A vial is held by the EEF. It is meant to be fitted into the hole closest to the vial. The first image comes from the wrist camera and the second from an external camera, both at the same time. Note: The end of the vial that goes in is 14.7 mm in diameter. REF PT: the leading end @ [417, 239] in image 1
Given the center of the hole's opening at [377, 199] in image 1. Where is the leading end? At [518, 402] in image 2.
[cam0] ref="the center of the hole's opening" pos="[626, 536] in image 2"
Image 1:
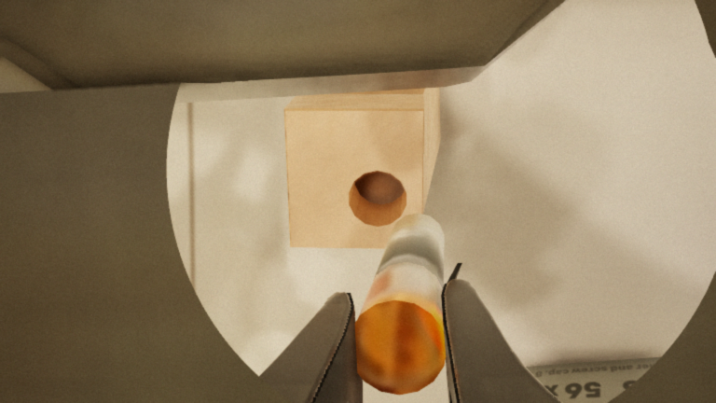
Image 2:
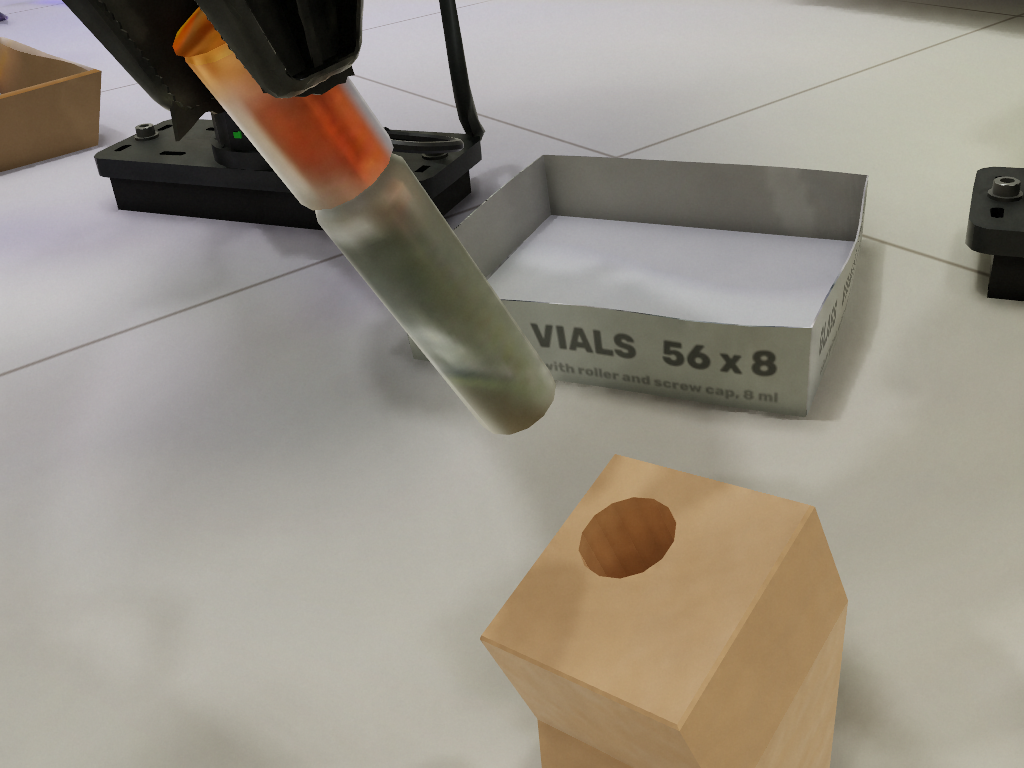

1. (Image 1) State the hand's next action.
Swing the vial's rear end 3° to the right and 8° further from the camera, pivoting on its leading end. Shift the vial 12.3 mm to the left. Then slide it straight in.
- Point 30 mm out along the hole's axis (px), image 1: [372, 233]
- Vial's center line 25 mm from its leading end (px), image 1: [413, 262]
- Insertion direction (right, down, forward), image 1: [0.08, -0.31, 0.95]
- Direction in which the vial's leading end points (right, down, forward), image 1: [0.12, -0.17, 0.98]
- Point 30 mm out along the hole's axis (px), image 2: [565, 419]
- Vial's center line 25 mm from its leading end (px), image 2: [448, 307]
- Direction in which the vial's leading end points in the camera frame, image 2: [0.44, 0.59, 0.68]
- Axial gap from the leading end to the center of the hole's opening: 29.0 mm
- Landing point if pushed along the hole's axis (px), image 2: [579, 511]
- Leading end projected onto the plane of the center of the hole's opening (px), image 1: [417, 205]
